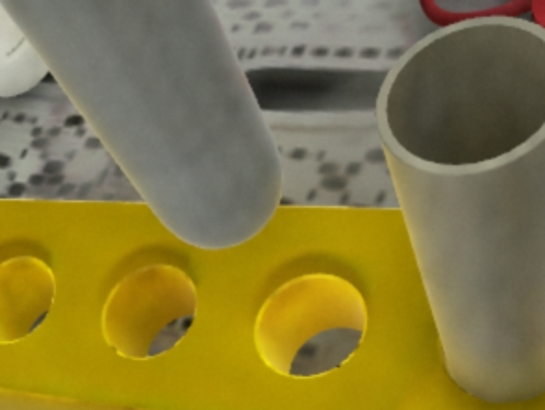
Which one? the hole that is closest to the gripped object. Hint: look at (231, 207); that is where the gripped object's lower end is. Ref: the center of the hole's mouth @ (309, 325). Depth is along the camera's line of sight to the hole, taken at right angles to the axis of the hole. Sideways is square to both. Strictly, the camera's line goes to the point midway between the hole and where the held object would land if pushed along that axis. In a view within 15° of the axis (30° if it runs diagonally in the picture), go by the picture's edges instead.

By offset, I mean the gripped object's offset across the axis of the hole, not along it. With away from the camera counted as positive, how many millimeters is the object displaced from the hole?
2.1 mm
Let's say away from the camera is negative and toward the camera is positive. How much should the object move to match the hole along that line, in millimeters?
+2.1 mm
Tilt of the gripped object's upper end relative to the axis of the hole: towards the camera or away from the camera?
away
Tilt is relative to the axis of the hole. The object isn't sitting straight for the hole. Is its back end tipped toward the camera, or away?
Away
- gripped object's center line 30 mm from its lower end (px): (127, 30)
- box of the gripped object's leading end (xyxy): [181, 161, 284, 255]
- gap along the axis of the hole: 30.5 mm
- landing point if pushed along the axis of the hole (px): (297, 317)
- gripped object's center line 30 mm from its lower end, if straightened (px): (129, 36)
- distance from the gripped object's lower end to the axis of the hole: 2.3 mm
